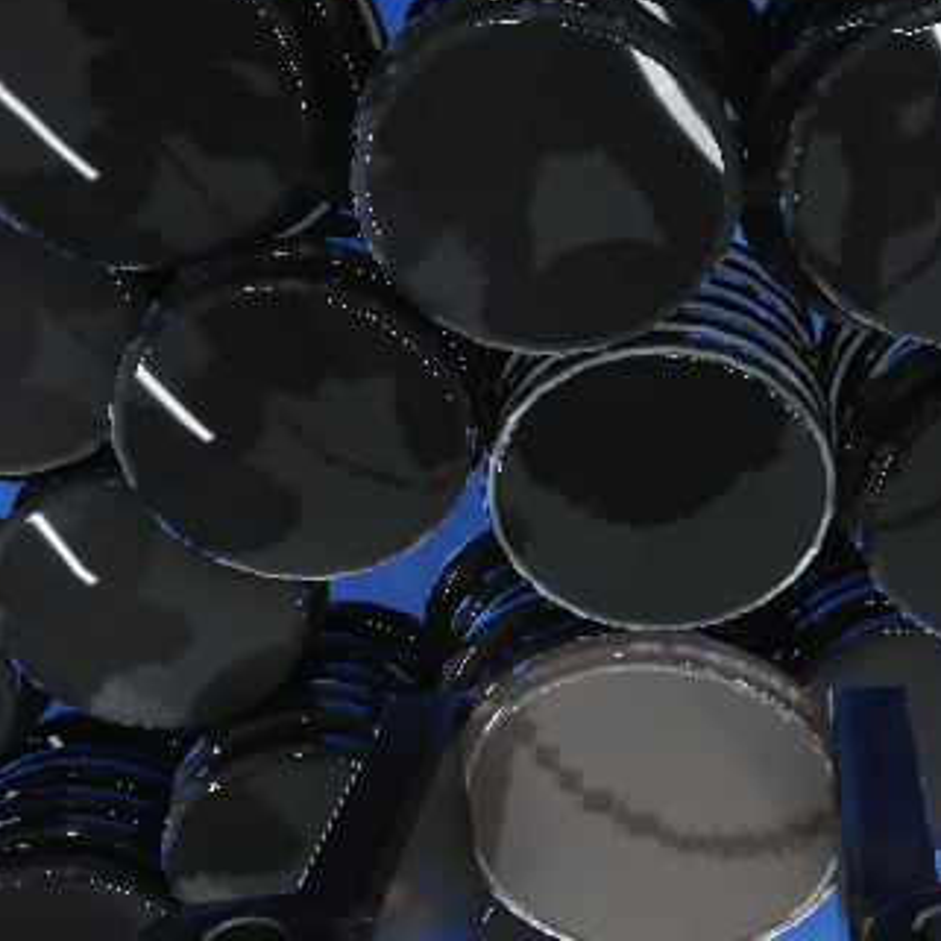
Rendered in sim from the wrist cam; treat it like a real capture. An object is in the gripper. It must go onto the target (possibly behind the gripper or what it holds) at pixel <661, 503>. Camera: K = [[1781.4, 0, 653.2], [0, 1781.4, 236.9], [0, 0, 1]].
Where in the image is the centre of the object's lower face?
(654, 790)
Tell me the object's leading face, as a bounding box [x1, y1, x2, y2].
[453, 629, 857, 936]
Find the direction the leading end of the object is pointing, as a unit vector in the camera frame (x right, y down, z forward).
[0.07, -0.44, 0.89]
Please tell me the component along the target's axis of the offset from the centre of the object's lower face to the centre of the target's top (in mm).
30.3
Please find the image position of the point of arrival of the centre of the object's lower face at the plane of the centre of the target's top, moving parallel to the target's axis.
(652, 575)
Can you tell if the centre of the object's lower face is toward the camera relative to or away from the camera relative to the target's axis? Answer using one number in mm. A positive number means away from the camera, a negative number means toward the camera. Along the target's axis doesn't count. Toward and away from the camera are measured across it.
9.3
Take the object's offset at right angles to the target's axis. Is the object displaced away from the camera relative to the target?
Yes
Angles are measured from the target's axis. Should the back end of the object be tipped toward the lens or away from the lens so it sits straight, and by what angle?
Away from the lens, 2°
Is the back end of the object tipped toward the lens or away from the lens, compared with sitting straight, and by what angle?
Toward the lens, 2°
